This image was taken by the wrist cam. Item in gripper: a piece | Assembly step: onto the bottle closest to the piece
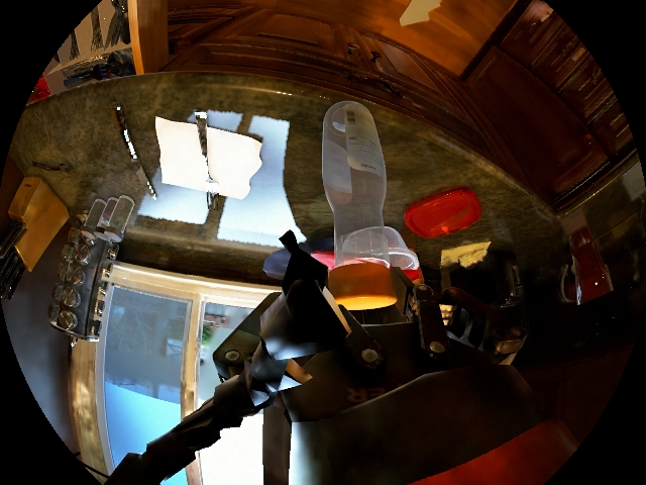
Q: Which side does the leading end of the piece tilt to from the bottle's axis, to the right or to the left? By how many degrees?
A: 1 deg left
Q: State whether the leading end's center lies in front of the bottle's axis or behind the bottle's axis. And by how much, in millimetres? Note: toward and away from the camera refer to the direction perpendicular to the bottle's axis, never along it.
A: Unclear from this view: somewhere between 3.0 mm in front and 7.0 mm behind. I'd look again from closer, or from another side.
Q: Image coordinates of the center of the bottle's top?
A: (362, 268)
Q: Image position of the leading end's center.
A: (359, 273)
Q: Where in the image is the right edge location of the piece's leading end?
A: (389, 271)
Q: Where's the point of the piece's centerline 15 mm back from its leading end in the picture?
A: (360, 293)
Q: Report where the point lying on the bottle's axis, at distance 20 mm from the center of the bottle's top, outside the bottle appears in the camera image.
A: (363, 294)
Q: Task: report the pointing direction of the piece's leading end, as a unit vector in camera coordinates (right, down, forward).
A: [0.00, -0.90, 0.43]
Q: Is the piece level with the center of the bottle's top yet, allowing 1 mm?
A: No
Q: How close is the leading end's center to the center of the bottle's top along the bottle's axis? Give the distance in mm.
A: 2.9 mm
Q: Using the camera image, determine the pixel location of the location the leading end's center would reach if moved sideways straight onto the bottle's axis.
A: (362, 271)
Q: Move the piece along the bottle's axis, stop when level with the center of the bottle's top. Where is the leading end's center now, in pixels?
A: (358, 269)
